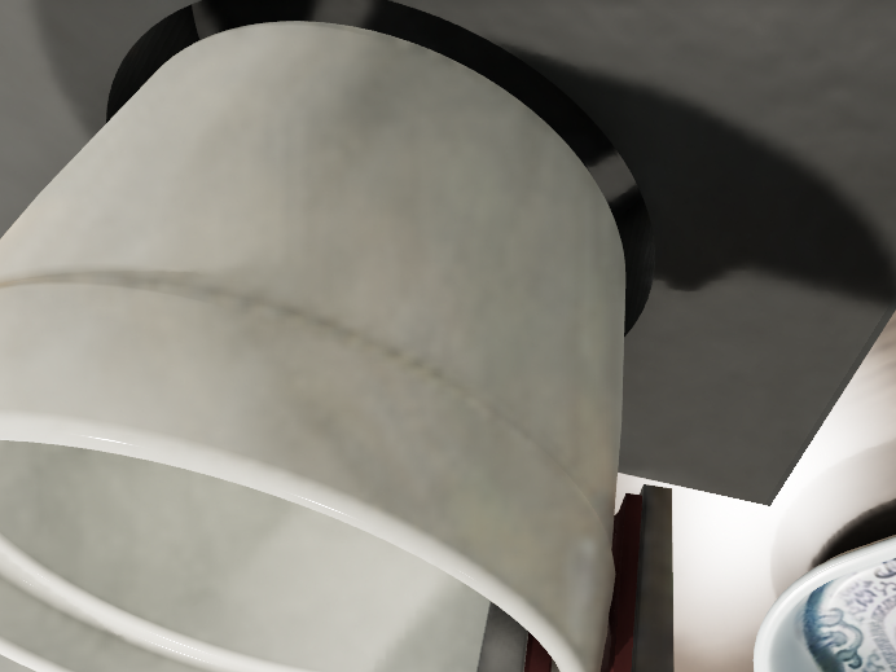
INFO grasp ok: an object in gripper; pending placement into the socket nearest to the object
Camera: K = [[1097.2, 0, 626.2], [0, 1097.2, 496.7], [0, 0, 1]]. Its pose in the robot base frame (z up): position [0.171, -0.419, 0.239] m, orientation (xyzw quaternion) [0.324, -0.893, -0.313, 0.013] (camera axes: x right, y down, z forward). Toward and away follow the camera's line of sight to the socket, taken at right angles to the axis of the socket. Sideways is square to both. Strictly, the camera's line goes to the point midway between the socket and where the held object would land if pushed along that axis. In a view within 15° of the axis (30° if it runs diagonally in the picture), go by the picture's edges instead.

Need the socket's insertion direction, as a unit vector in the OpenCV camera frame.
[0.15, -0.86, 0.49]

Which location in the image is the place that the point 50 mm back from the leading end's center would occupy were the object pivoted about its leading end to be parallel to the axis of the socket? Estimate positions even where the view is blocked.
[284, 529]

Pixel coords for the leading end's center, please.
[387, 229]

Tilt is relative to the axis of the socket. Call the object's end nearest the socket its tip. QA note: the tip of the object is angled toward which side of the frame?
Right

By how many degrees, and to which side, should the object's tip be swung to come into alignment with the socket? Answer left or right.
2 degrees, left

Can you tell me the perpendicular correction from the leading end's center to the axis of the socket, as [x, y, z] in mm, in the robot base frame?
[-0.5, 3.8, -1.5]

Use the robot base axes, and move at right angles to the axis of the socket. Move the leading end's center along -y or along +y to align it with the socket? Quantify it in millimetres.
+y, 4 mm

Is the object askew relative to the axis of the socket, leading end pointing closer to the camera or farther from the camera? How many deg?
Farther, 1°

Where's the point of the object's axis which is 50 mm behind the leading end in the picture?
[273, 524]

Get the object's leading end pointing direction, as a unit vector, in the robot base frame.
[0.23, -0.32, -0.92]

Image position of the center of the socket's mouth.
[387, 231]

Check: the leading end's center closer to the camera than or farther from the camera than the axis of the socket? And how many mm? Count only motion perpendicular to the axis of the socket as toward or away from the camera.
Closer, 4 mm

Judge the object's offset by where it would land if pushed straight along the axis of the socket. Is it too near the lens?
Yes

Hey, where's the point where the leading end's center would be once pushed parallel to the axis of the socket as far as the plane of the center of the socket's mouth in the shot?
[393, 214]
